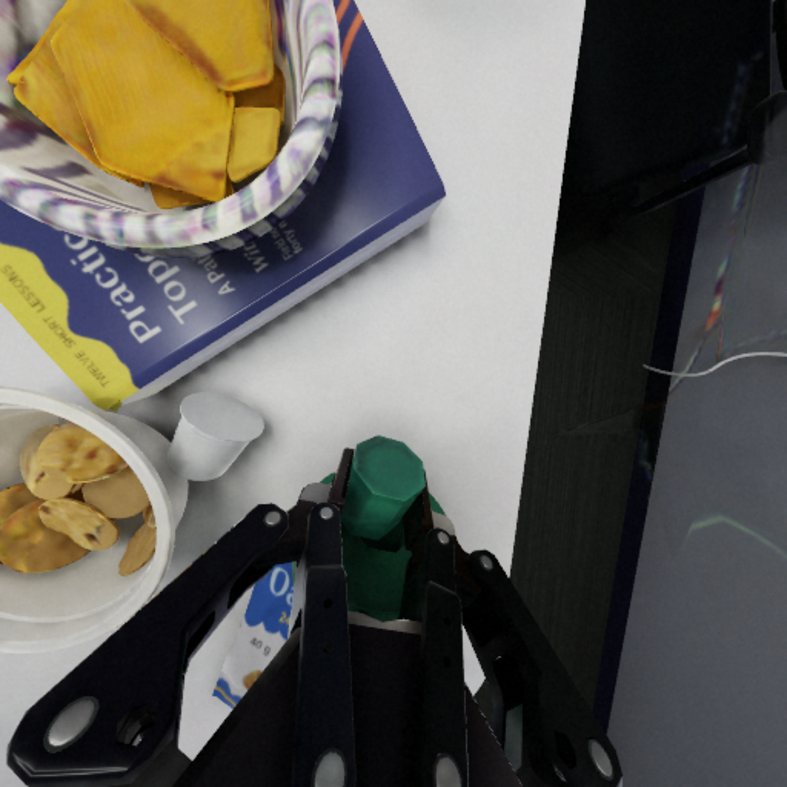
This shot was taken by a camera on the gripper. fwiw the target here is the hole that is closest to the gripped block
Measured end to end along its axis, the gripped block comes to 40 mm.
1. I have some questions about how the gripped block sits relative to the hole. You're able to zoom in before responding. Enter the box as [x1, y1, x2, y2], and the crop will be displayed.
[220, 400, 430, 610]
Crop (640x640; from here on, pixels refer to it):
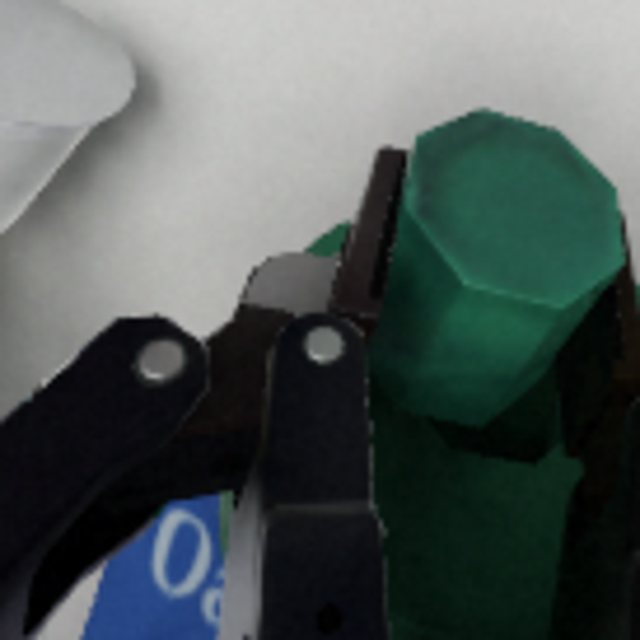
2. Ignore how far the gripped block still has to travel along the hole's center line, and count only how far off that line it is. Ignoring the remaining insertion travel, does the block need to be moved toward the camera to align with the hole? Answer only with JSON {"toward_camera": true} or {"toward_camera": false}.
{"toward_camera": false}
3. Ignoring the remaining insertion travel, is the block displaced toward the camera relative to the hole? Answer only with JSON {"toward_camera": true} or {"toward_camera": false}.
{"toward_camera": true}
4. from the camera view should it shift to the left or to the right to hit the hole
to the right
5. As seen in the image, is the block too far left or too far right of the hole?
Too far left
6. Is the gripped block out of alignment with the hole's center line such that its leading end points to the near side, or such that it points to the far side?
Far side
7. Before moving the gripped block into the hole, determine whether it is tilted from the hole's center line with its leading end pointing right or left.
Left
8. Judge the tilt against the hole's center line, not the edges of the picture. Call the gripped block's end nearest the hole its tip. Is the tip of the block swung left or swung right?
It's swung left.
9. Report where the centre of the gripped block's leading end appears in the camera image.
(449, 321)
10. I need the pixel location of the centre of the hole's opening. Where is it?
(494, 364)
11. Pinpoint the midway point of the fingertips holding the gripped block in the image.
(487, 210)
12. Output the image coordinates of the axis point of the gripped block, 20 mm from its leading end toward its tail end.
(481, 261)
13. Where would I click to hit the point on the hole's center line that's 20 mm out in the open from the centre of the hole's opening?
(522, 295)
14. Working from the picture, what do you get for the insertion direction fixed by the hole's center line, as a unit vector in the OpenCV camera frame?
[-0.29, 0.87, 0.40]
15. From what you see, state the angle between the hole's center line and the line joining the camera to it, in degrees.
41
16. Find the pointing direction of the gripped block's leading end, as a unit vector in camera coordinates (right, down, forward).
[-0.34, 0.78, 0.53]
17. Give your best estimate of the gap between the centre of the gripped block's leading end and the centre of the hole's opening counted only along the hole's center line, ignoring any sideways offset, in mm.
10.4
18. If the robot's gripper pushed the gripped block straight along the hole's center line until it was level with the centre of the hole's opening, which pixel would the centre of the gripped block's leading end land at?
(436, 357)
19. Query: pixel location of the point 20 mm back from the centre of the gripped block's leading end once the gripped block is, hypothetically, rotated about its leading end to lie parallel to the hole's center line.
(477, 246)
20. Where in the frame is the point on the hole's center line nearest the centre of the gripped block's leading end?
(508, 329)
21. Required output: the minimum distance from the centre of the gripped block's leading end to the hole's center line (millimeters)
11.9
